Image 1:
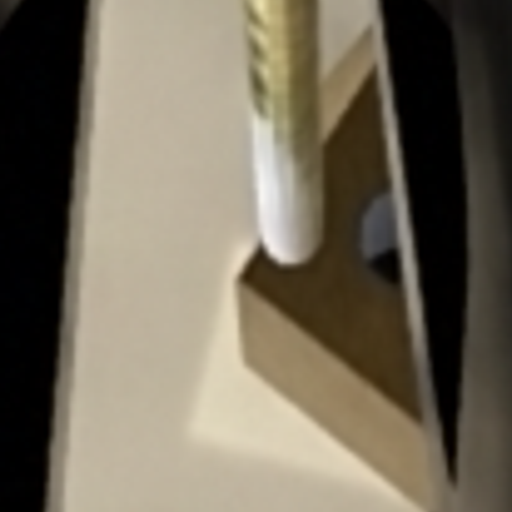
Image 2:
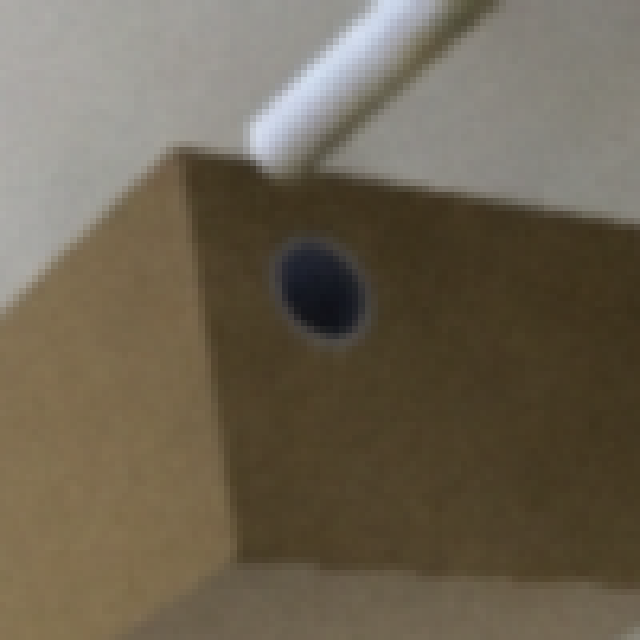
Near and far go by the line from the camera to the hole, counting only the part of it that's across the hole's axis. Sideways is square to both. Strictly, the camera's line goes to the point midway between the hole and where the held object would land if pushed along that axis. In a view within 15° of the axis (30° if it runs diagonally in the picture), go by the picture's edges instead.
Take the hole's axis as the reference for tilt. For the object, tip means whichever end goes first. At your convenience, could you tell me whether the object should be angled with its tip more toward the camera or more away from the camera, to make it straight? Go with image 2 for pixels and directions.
Away
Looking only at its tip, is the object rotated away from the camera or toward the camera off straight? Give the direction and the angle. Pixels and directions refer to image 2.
Toward the camera, 5°
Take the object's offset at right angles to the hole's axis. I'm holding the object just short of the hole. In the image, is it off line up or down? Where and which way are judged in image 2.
up
